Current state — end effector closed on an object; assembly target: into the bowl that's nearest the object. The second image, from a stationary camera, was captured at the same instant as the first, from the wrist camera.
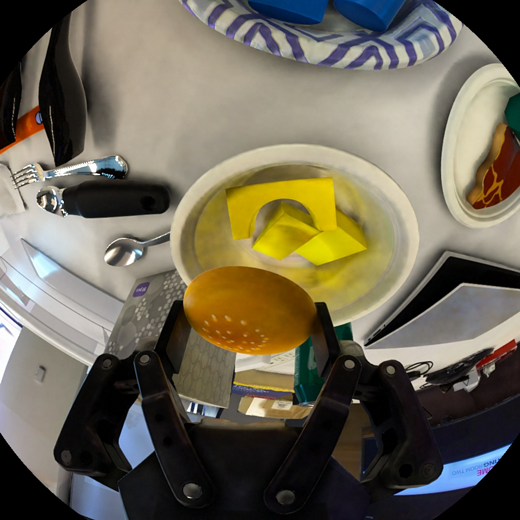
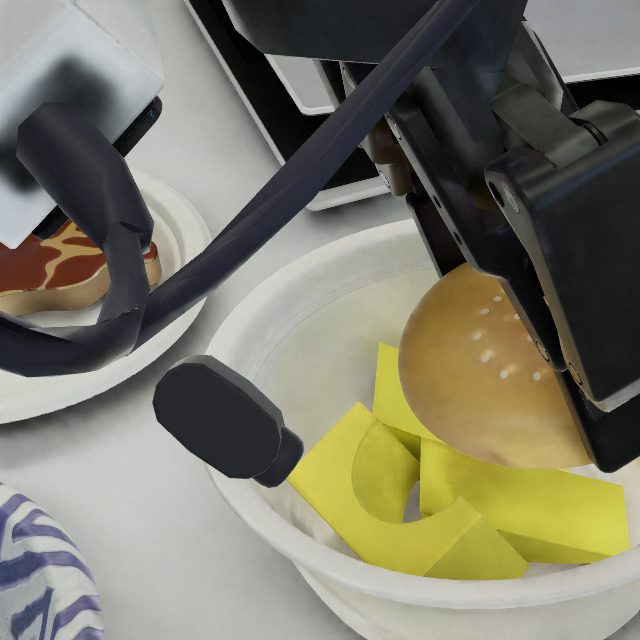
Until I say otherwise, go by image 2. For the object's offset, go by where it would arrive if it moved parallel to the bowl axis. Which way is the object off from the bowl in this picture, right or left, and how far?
Right, 18.5 mm
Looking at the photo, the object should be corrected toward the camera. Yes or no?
No
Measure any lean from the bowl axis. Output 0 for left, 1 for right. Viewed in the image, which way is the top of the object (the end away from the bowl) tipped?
0
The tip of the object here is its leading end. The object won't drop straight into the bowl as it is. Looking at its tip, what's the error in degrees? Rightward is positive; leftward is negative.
+2°
